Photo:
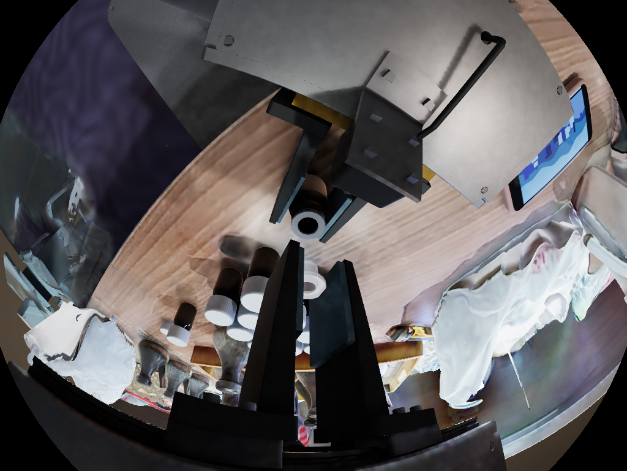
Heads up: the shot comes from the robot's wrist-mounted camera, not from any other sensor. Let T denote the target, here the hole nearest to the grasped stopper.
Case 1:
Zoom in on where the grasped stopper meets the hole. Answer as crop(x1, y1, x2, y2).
crop(240, 190, 370, 320)
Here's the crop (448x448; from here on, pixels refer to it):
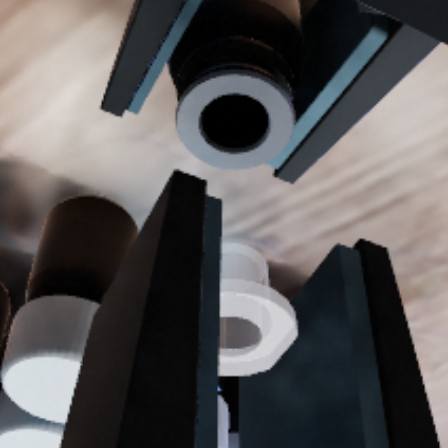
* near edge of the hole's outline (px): (235, 95)
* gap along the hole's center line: 26 mm
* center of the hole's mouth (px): (234, 124)
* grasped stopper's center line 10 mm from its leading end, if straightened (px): (230, 322)
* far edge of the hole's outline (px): (234, 151)
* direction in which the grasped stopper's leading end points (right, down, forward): [-0.01, -0.61, 0.79]
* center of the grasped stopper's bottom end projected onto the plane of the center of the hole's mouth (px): (233, 154)

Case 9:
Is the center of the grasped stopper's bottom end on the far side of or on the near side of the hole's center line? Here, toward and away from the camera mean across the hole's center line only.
far side

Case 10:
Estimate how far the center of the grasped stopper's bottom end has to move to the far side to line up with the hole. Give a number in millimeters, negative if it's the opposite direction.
-6
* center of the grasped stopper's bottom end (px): (231, 267)

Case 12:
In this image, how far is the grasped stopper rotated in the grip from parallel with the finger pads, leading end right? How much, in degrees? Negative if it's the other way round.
0
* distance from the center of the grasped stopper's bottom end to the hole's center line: 6 mm
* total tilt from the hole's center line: 0°
